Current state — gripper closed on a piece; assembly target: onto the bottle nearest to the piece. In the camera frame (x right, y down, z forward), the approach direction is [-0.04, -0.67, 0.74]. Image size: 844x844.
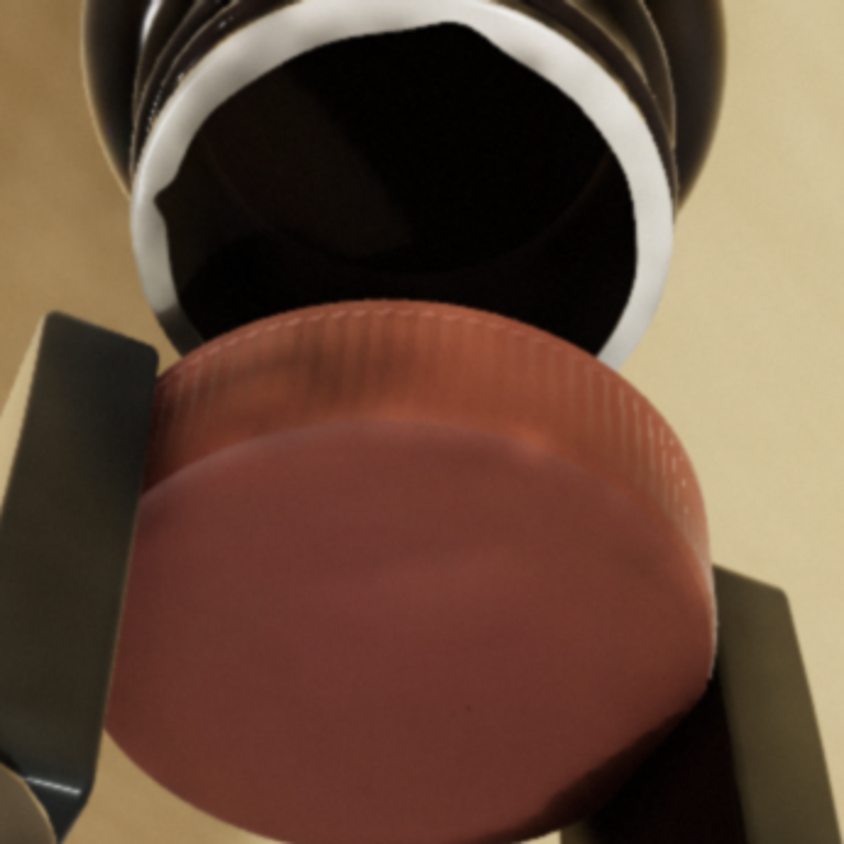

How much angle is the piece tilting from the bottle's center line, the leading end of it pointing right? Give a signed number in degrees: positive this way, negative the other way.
1.2
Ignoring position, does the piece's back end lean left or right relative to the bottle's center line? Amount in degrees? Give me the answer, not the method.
1.2° left
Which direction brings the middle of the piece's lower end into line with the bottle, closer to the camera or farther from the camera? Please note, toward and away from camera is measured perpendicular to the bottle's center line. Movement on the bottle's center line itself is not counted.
Closer
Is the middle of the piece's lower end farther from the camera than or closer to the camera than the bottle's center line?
Farther
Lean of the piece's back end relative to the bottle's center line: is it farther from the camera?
Yes
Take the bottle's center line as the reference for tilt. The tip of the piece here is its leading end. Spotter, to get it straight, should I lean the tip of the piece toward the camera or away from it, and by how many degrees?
Away from the camera, 2.5°
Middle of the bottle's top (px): x=404, y=249
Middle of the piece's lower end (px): x=400, y=548
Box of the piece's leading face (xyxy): [90, 297, 706, 748]
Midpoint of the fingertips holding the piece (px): x=385, y=546
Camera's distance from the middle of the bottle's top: 12.3 cm
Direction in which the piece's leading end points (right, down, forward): [-0.02, -0.70, 0.71]
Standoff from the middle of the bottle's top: 9.7 mm
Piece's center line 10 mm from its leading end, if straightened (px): x=397, y=653
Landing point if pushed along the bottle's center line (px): x=402, y=458
